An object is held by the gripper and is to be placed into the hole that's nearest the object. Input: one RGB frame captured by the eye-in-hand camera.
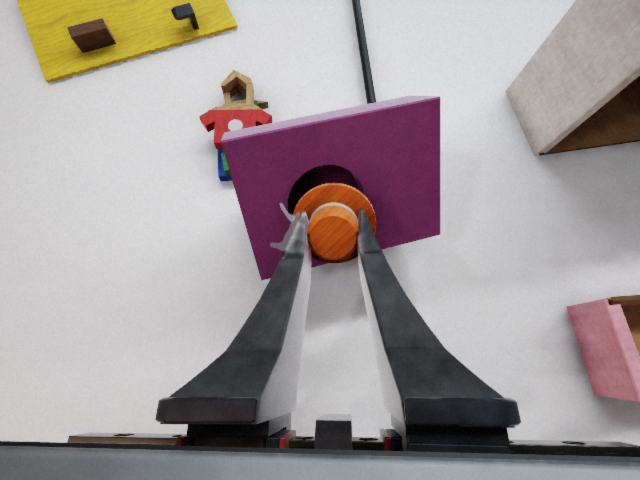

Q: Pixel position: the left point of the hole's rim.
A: (287, 207)
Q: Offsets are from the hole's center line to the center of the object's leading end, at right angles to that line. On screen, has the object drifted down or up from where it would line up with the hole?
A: Down
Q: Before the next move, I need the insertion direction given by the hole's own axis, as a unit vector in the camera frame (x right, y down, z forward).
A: [-0.21, -0.41, 0.89]
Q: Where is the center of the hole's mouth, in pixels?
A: (327, 204)
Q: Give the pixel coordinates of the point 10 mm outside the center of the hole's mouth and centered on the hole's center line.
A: (332, 211)
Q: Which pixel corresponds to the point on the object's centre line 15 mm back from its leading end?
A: (333, 236)
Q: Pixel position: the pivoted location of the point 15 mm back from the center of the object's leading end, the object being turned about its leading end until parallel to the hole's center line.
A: (343, 237)
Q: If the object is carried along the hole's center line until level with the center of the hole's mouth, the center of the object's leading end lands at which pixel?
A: (327, 213)
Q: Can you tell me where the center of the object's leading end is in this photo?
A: (333, 223)
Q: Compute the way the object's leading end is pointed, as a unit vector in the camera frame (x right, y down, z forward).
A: [0.06, -0.40, 0.92]
